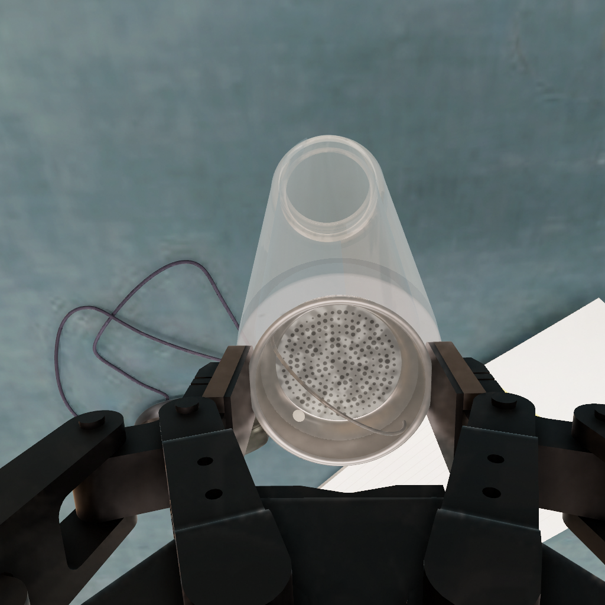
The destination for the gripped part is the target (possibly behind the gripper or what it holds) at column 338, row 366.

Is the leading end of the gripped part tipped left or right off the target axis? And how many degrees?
0 degrees
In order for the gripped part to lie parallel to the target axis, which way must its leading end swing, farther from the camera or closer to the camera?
Closer
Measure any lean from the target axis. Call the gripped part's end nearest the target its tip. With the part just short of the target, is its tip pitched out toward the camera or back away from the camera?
Back away from the camera
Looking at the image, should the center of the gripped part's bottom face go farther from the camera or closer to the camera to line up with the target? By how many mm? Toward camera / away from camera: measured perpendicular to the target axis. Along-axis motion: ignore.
Farther, 5.8 mm
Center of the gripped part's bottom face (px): [338, 364]
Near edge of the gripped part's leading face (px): [334, 297]
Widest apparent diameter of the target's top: 208 px
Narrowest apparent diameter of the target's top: 168 px
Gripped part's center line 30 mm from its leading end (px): [341, 413]
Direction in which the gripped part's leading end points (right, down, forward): [0.04, -0.30, 0.95]
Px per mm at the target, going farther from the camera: 2.5
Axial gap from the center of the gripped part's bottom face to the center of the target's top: 6.7 mm
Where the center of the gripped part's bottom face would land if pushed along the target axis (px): [337, 351]
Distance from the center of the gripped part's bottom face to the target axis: 5.8 mm
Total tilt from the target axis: 13 degrees
